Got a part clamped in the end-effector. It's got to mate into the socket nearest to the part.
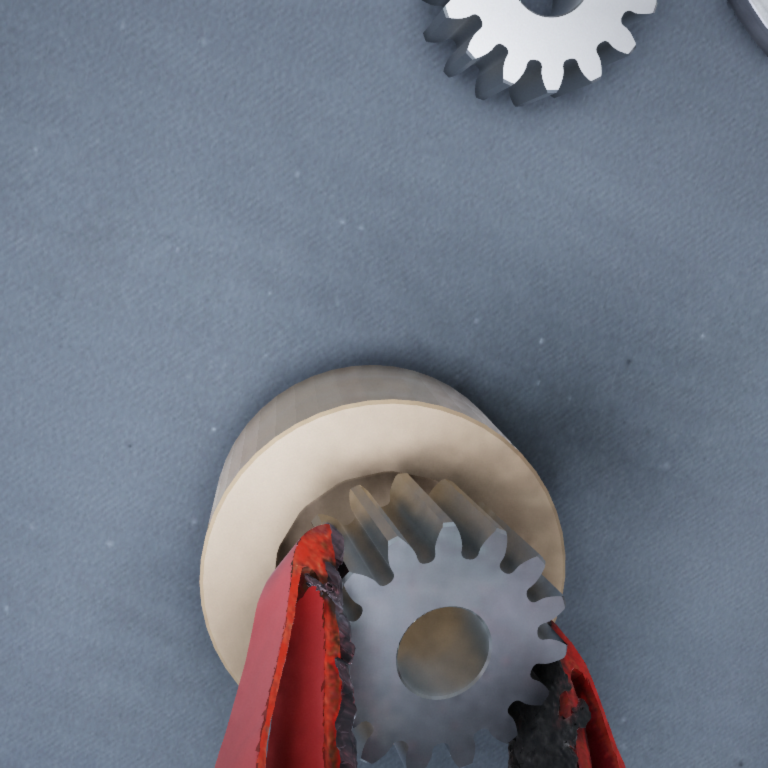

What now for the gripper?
Tilt the part's tail end 8 degrees left and 3 degrees closer to the camera, pivoting on its leading end. Shift the part 2.0 mm left and 3.0 mm farther from the camera. Then push it straight in.
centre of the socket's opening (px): (386, 580)
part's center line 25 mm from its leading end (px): (443, 652)
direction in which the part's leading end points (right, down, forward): [-0.26, -0.21, 0.94]
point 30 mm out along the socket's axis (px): (407, 656)
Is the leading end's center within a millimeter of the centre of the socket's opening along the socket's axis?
no
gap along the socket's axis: 10.0 mm
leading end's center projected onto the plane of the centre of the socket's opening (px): (392, 563)
